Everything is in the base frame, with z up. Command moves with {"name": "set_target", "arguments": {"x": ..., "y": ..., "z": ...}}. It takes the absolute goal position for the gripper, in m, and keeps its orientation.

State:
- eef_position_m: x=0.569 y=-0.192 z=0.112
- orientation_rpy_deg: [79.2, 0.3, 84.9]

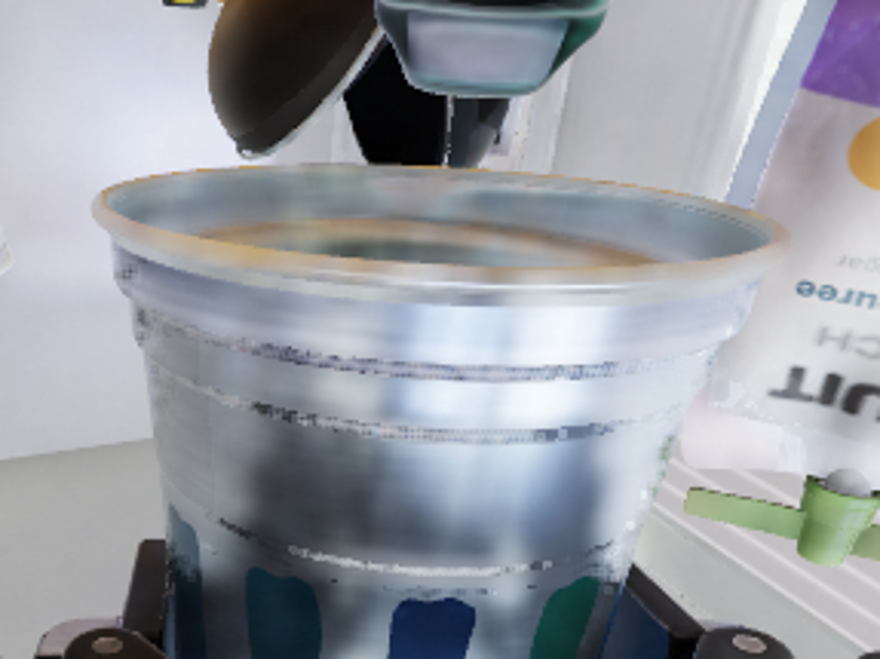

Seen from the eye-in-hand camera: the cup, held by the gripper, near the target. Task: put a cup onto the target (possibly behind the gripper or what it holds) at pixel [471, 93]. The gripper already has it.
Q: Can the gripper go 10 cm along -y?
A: {"name": "set_target", "arguments": {"x": 0.569, "y": -0.292, "z": 0.112}}
